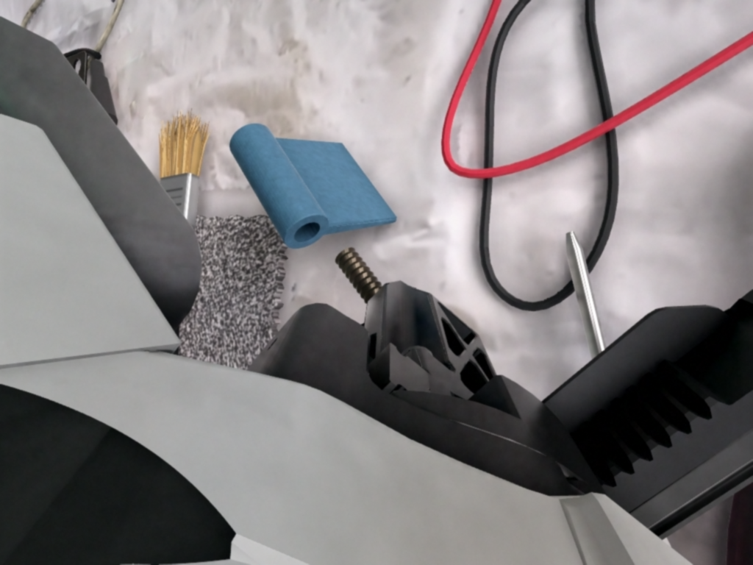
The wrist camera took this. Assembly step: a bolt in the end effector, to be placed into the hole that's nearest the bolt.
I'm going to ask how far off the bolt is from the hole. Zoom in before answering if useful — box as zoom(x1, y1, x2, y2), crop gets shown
zoom(260, 170, 400, 310)
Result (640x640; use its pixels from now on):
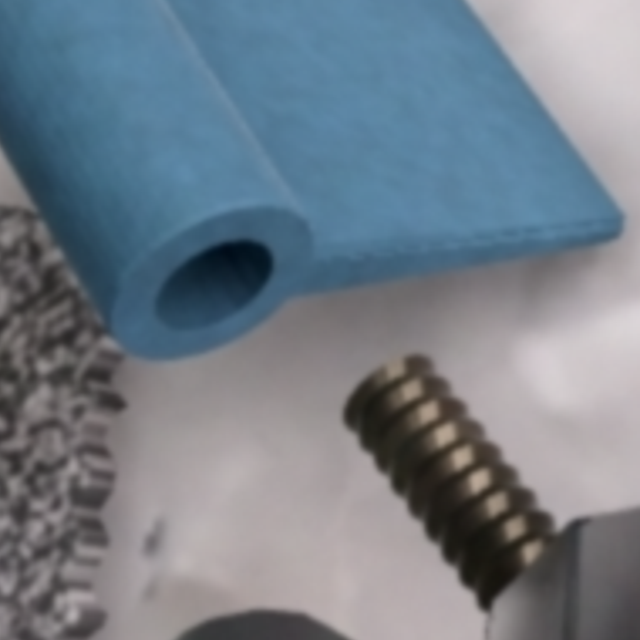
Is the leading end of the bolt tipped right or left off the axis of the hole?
Left
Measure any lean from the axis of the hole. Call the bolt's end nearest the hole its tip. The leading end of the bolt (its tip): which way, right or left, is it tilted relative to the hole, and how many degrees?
Left, 3°
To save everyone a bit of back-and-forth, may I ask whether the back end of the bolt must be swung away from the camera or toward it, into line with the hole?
Away
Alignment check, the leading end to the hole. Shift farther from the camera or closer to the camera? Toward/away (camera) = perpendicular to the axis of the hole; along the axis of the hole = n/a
Closer
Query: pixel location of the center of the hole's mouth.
(214, 286)
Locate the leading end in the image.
(390, 395)
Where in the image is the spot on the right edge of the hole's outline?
(271, 251)
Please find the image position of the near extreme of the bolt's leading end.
(375, 369)
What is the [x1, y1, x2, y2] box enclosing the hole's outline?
[154, 239, 273, 330]
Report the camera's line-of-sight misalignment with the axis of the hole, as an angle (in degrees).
58 degrees
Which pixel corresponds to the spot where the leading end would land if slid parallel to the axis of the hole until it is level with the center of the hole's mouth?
(306, 265)
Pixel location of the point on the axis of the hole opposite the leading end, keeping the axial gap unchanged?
(298, 420)
